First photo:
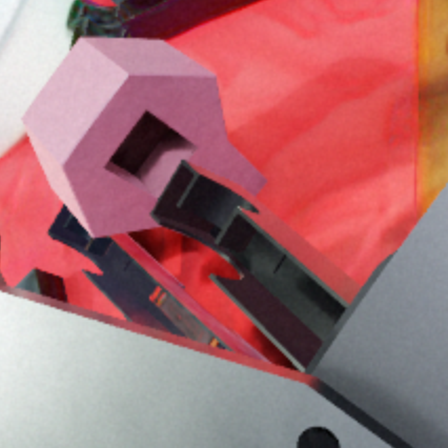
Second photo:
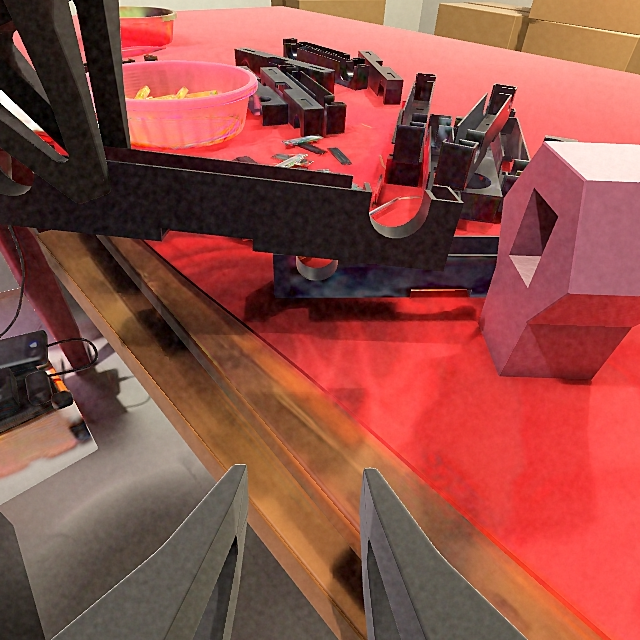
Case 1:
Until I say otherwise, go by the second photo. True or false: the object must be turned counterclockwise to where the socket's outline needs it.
False
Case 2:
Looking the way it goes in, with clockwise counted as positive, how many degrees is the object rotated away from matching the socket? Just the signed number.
-8
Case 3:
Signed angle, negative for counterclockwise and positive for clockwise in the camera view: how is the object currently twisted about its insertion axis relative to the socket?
-8°
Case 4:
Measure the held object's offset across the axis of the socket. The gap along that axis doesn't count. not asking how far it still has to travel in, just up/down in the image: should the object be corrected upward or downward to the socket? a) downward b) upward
a
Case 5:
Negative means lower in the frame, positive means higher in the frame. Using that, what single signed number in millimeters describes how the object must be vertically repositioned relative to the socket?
-2 mm
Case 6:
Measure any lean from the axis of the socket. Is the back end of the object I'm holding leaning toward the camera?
Yes.
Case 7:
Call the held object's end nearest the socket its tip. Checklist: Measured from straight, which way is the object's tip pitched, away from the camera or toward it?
The tip is pitched 3° away from the camera.
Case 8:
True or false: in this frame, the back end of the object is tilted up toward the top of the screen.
True
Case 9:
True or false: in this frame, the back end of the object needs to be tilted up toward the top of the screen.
False
